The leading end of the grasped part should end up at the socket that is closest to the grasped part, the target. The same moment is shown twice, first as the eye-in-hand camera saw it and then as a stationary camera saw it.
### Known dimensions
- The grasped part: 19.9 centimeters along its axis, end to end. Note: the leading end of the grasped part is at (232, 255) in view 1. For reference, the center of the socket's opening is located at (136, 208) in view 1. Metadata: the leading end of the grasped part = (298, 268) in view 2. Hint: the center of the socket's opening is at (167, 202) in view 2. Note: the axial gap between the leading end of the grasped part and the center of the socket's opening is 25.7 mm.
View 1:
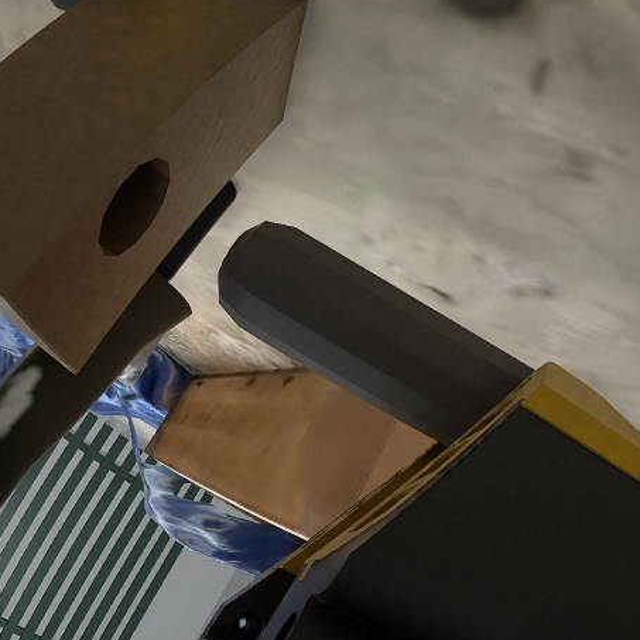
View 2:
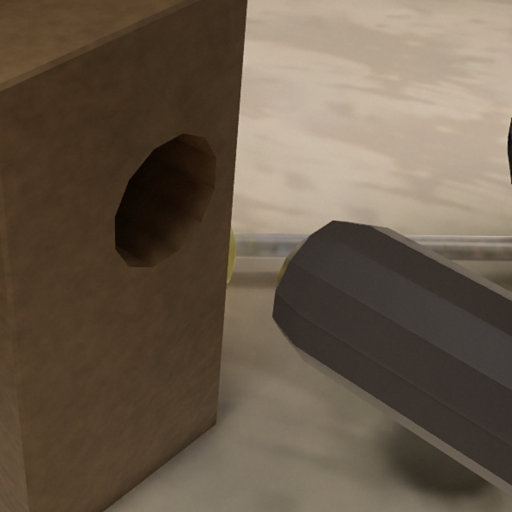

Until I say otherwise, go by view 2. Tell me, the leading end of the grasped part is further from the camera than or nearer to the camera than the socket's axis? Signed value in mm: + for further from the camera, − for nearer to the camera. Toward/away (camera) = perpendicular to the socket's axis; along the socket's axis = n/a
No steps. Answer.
3

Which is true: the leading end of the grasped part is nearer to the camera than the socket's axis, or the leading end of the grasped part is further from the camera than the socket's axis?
Further
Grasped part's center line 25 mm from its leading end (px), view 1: (335, 316)
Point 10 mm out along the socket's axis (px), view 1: (170, 230)
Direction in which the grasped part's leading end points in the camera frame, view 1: [-0.86, -0.50, -0.03]
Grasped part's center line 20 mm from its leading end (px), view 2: (407, 330)
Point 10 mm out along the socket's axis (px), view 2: (211, 227)
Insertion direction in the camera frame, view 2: [-0.67, -0.44, 0.60]
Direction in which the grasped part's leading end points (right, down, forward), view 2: [-0.67, -0.45, 0.59]
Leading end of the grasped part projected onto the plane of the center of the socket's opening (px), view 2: (179, 202)
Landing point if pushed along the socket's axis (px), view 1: (138, 195)

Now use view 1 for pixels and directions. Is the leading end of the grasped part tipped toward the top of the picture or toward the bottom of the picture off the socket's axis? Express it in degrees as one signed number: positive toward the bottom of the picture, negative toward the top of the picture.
0.8
